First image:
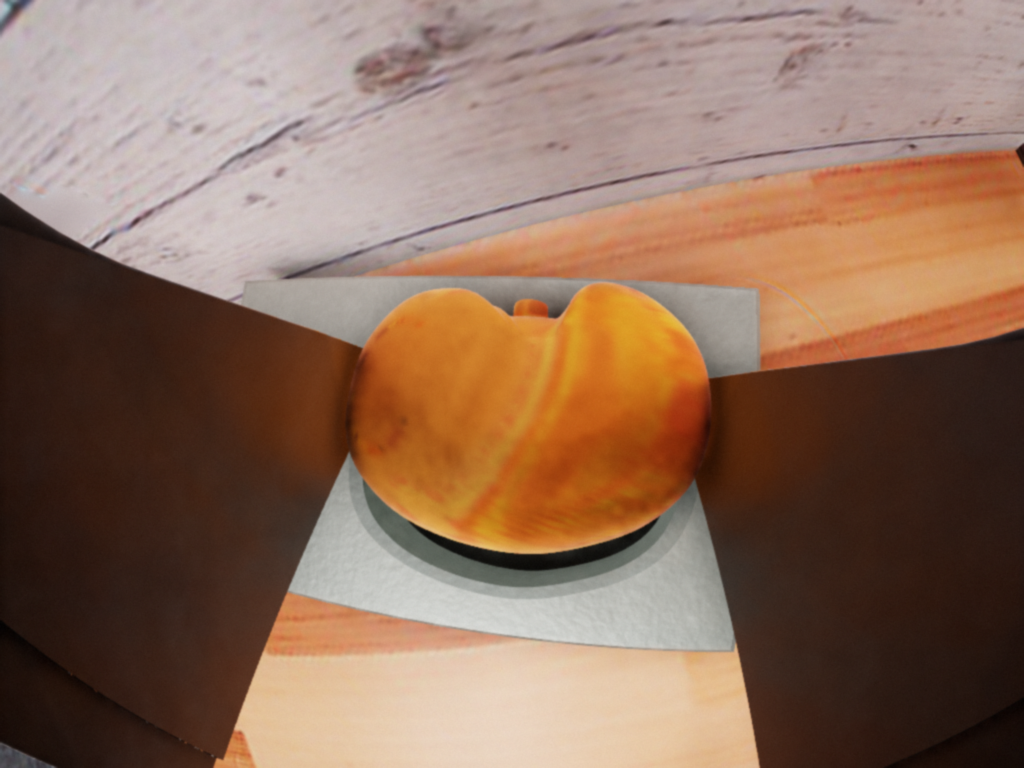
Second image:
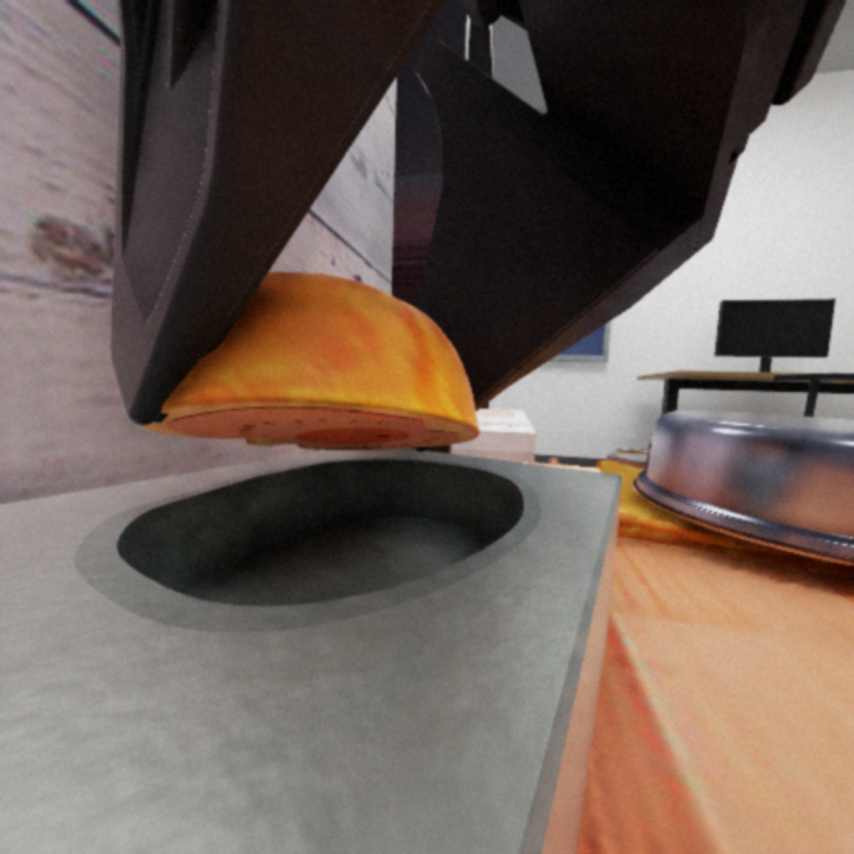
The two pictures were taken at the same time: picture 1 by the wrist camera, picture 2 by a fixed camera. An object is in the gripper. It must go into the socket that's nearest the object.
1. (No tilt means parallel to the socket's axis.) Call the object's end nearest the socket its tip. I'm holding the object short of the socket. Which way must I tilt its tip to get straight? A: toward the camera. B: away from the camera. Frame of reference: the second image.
B

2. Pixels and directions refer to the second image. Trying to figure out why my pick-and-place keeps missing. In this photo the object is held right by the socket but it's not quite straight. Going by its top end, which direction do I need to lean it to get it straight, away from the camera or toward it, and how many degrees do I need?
Toward the camera, 14°

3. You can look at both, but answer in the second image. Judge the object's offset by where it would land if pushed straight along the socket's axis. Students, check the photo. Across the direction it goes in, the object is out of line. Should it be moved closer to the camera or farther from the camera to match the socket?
Closer

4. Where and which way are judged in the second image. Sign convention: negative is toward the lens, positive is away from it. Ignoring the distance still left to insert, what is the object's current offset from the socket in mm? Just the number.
8

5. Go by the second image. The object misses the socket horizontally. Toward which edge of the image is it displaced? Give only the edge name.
left
